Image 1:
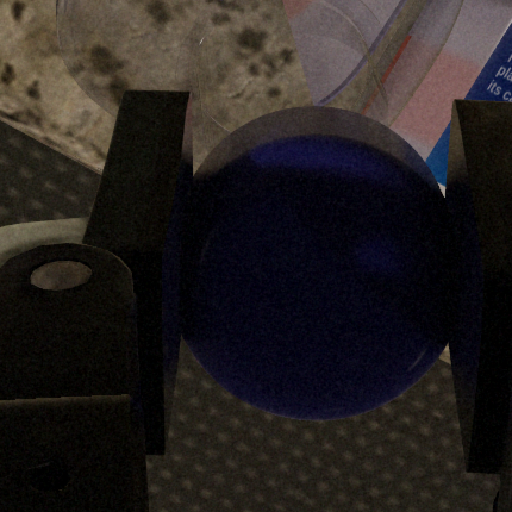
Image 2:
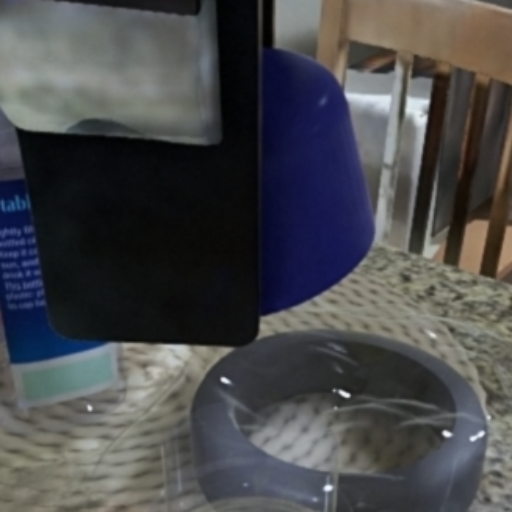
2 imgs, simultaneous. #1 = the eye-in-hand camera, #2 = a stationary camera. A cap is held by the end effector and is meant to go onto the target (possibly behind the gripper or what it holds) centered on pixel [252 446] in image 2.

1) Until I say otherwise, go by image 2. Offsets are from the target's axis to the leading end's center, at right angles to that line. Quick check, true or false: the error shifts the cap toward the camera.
True
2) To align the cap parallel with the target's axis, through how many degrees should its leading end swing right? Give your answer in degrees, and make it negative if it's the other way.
-15.5
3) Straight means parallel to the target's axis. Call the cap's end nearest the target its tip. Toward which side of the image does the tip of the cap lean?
Right
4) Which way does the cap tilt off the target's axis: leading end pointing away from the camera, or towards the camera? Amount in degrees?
away, 5.7 deg
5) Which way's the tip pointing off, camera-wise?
Away from the camera.
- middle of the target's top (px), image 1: (295, 120)
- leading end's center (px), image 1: (313, 239)
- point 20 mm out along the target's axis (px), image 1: (314, 190)
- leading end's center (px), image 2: (252, 249)
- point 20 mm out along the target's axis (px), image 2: (251, 325)
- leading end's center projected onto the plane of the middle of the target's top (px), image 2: (252, 453)
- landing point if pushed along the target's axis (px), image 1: (284, 122)
